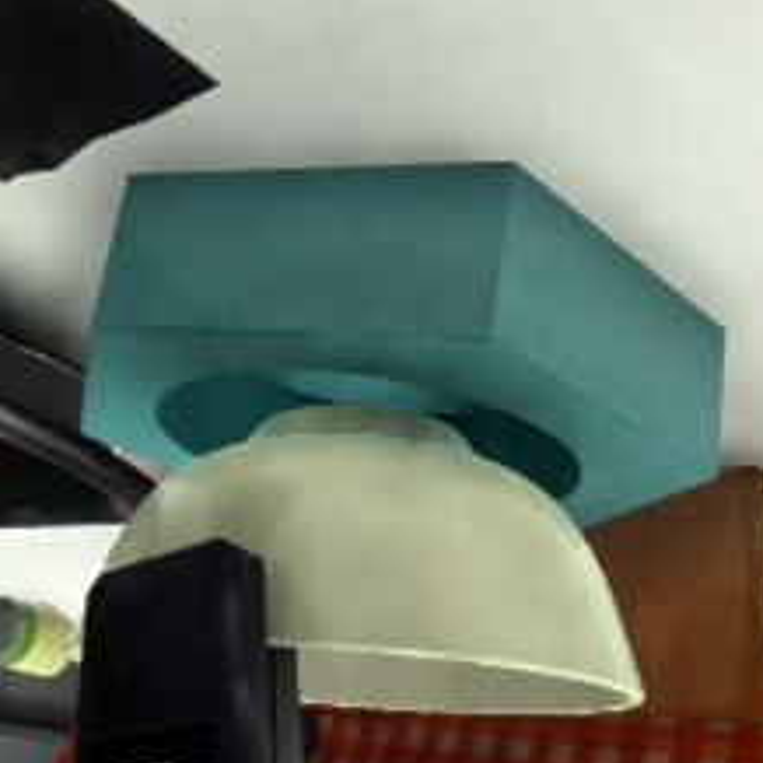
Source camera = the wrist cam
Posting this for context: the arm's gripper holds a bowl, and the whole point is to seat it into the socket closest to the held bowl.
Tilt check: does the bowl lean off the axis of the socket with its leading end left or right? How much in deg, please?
Left, 6°

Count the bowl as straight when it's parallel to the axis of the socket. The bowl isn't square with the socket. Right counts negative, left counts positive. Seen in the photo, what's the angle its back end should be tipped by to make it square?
6°

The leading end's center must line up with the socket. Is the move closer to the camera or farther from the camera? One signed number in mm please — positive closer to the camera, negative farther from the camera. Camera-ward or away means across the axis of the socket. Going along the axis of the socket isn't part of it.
-21.4
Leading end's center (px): (359, 440)
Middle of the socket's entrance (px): (362, 454)
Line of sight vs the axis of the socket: 73°
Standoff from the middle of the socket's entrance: 4.4 mm
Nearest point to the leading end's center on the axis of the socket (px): (358, 478)
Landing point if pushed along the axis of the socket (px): (363, 414)
